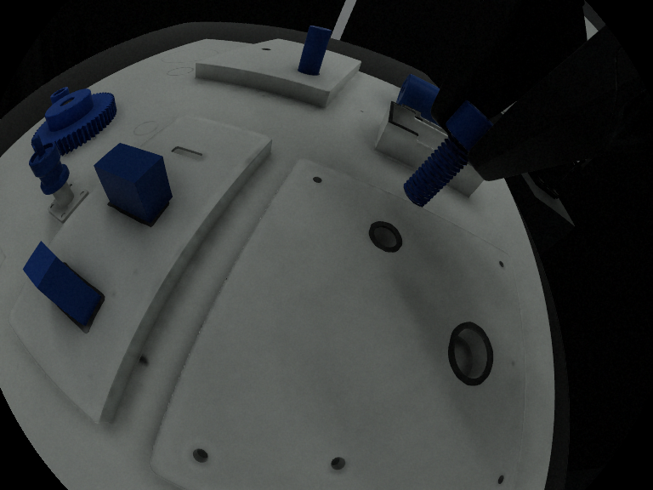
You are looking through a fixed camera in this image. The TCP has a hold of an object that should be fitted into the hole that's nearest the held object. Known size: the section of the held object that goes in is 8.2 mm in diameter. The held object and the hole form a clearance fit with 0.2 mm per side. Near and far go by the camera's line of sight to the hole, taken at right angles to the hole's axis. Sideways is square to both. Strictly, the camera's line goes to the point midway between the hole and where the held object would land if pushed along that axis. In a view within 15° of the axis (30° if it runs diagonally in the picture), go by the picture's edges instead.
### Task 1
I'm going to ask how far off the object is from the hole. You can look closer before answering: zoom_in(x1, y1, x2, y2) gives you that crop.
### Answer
zoom_in(290, 60, 490, 260)
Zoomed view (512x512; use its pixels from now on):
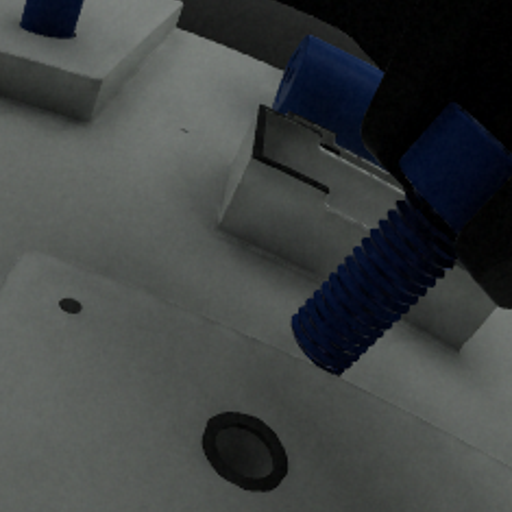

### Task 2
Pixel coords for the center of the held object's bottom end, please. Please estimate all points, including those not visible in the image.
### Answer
[317, 345]

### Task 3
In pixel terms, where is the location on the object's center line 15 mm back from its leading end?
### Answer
[412, 248]

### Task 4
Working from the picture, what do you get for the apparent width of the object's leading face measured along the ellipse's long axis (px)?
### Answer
77

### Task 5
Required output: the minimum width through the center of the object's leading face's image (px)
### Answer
33

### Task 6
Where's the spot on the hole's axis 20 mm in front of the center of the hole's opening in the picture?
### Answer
[324, 346]

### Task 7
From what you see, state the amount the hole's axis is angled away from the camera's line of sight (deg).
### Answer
46.4

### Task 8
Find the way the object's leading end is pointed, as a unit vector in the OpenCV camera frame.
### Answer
[-0.43, 0.51, 0.75]

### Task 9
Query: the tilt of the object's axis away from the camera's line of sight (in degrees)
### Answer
63.9

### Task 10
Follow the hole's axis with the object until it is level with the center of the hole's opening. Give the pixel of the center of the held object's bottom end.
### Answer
[234, 457]

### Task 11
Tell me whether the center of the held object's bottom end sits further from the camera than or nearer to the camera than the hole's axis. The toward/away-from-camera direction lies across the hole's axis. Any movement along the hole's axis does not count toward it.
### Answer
Nearer

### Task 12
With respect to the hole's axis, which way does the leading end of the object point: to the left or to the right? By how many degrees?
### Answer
8.1° left

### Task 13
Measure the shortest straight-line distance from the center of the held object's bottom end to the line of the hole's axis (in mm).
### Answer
2.5
